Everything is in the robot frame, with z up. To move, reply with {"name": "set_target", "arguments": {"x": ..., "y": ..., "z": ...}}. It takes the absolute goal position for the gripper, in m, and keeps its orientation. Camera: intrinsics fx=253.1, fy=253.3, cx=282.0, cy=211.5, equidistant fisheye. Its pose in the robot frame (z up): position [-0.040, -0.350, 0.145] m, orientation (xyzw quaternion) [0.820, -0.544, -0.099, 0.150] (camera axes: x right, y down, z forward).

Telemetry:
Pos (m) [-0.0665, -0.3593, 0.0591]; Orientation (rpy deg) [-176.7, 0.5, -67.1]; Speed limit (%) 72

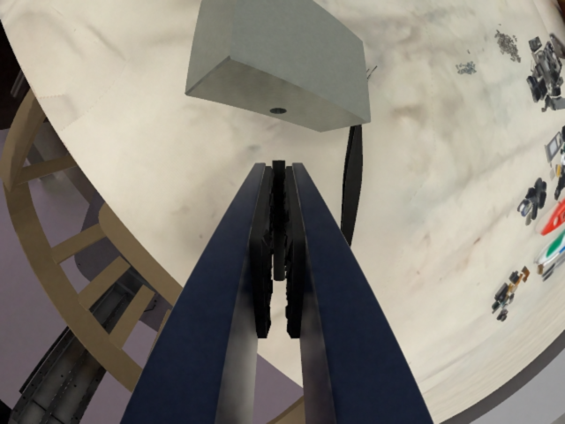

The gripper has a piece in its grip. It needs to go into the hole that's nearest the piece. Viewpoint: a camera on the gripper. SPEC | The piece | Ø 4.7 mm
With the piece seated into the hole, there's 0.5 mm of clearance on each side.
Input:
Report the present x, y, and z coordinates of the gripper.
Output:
[-0.0665, -0.3593, 0.0591]

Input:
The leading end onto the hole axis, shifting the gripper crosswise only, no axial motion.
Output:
{"name": "set_target", "arguments": {"x": -0.0642, "y": -0.3580, "z": 0.0669}}

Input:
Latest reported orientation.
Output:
[-176.7, 0.5, -67.1]

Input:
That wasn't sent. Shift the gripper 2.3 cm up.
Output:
{"name": "set_target", "arguments": {"x": -0.0665, "y": -0.3593, "z": 0.0821}}
